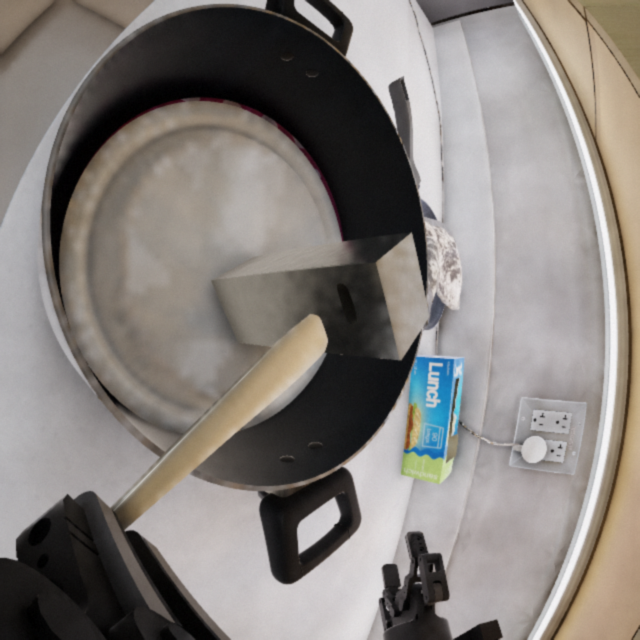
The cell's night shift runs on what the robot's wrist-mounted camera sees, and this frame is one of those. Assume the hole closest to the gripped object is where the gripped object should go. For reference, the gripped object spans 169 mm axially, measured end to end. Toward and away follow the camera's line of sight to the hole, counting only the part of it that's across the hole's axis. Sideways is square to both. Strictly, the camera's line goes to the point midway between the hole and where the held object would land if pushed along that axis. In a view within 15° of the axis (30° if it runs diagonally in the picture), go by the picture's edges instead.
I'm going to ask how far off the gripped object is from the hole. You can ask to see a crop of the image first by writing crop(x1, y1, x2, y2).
crop(160, 200, 430, 470)
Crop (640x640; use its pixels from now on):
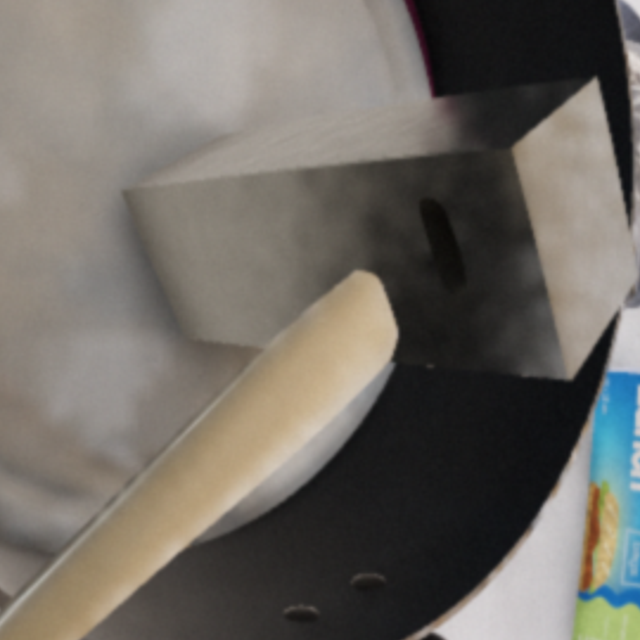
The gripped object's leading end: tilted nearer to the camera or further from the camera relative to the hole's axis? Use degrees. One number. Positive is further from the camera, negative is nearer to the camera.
0.0
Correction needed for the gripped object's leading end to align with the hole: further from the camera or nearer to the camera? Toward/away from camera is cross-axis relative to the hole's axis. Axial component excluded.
Further
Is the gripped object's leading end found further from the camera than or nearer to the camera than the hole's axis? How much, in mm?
6 mm nearer
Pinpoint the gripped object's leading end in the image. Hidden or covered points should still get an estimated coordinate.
[384, 306]
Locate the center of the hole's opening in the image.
[444, 247]
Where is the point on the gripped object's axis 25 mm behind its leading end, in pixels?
[270, 415]
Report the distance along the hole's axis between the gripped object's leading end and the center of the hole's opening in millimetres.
23 mm
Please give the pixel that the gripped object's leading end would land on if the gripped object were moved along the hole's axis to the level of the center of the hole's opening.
[465, 231]
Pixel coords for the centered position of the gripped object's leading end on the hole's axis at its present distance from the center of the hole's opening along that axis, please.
[364, 321]
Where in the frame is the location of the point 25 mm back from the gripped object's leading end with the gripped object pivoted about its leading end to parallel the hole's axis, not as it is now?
[268, 413]
